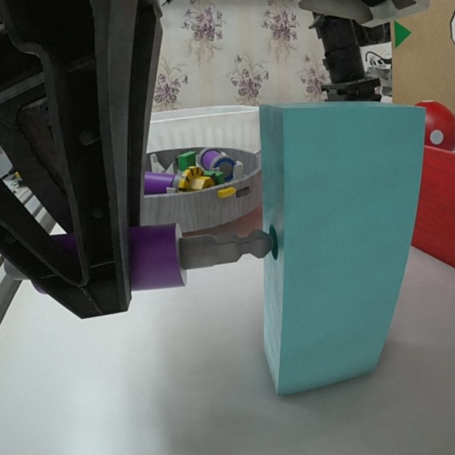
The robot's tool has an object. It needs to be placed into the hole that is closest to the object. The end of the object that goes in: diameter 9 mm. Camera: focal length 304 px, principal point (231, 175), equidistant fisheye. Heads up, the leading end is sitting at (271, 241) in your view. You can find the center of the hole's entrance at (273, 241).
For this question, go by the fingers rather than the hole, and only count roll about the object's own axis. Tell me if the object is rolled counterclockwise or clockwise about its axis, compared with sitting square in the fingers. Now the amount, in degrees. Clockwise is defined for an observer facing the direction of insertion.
Counterclockwise, 2 deg

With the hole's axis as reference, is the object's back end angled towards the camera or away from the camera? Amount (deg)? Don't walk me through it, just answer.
Away, 2 deg

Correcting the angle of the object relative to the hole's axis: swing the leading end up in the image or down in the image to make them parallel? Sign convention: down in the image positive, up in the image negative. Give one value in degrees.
2

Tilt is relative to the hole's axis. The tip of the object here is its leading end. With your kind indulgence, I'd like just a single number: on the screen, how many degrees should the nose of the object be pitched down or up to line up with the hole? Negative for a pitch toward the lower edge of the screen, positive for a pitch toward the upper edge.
-2°

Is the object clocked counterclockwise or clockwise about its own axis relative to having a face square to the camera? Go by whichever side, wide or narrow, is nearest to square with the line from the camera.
Clockwise

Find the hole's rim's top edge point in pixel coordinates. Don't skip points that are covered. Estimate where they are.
(271, 223)

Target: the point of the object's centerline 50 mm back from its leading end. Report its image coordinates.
(96, 262)

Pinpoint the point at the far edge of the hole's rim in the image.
(269, 242)

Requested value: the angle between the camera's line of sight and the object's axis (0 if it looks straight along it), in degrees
80 deg

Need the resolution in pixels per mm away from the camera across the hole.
0.7

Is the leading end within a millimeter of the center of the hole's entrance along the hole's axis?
Yes

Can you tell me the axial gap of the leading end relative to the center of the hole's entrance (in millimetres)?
0.8 mm

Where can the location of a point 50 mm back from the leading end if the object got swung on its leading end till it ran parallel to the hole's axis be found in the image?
(94, 256)

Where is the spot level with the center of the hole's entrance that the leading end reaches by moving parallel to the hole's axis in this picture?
(274, 241)
